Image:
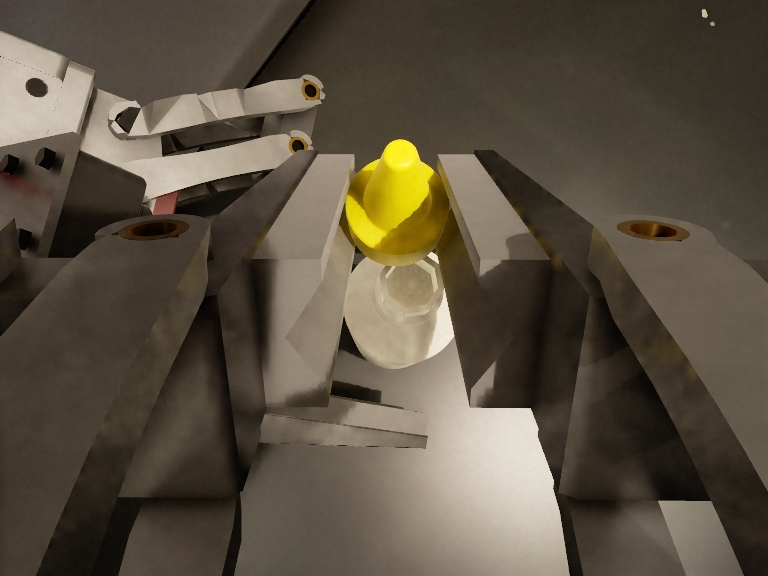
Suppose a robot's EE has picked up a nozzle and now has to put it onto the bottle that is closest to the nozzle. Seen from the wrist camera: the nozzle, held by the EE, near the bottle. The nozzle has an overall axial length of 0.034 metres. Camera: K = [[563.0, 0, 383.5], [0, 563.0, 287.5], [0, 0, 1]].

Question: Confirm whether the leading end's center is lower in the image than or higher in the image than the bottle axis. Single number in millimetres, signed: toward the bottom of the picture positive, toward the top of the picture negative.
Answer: -10
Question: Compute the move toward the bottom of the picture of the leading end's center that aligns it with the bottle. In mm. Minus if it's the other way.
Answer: 10
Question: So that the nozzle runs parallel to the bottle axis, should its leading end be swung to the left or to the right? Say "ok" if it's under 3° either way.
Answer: ok
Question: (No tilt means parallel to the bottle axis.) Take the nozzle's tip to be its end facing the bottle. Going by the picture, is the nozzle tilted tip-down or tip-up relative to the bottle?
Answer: tip-down
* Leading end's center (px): (396, 221)
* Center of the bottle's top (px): (411, 281)
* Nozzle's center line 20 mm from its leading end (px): (398, 187)
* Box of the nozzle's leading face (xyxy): [348, 176, 443, 267]
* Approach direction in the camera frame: [-0.02, 0.15, 0.99]
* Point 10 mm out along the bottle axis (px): (414, 273)
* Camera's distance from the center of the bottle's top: 13.2 cm
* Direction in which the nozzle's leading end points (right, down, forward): [0.00, 0.19, 0.98]
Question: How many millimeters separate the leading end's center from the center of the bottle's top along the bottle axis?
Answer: Unclear when looking along the axis: about 3 to 17 mm. A look from the side would help.
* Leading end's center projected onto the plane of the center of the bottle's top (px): (393, 237)
